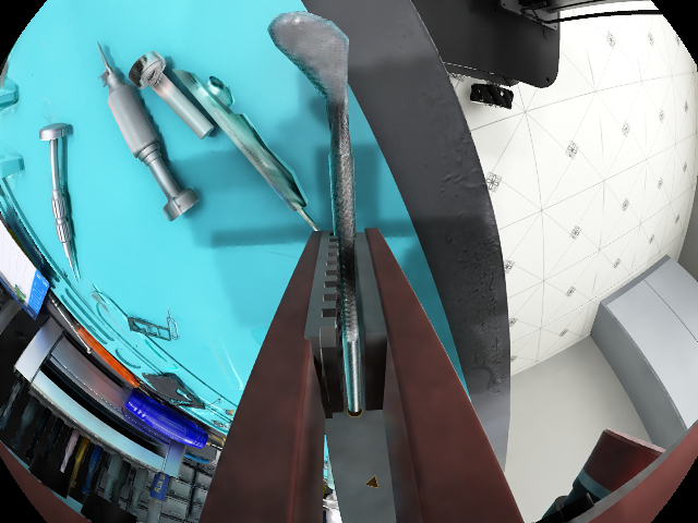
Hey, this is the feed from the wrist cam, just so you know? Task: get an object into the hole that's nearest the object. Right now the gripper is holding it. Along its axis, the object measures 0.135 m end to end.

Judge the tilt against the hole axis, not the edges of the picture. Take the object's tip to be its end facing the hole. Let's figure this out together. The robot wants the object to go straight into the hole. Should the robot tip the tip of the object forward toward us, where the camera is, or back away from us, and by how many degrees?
Back away from us, 4 degrees.

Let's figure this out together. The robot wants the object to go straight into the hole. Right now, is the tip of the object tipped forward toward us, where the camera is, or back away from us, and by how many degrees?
Forward toward us, 4 degrees.

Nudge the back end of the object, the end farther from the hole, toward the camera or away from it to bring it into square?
Toward the camera
